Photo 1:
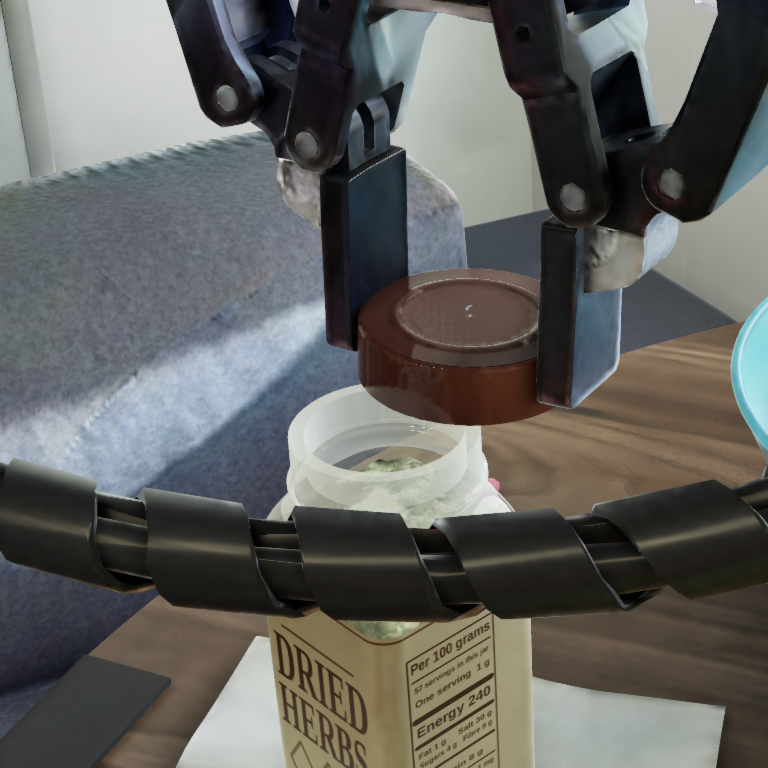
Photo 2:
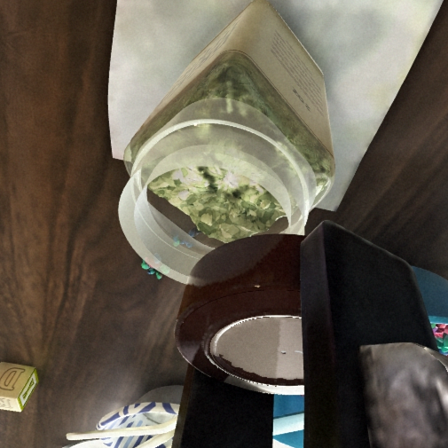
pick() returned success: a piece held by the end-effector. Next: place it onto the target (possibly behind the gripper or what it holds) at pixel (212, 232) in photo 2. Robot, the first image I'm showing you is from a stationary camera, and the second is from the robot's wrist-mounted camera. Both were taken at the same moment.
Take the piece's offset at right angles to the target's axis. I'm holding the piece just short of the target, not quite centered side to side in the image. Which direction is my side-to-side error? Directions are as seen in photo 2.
Rightward.
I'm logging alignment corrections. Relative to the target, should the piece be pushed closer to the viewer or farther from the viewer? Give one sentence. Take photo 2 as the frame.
It should be pushed closer to the viewer.
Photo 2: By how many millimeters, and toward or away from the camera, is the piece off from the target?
14.9 mm away from the camera.
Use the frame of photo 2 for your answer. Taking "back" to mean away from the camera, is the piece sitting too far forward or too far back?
too far back
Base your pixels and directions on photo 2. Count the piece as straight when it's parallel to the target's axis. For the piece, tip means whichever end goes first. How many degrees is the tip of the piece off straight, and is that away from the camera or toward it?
3°, toward the camera
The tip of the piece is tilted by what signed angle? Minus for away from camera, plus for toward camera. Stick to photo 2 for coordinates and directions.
+3°
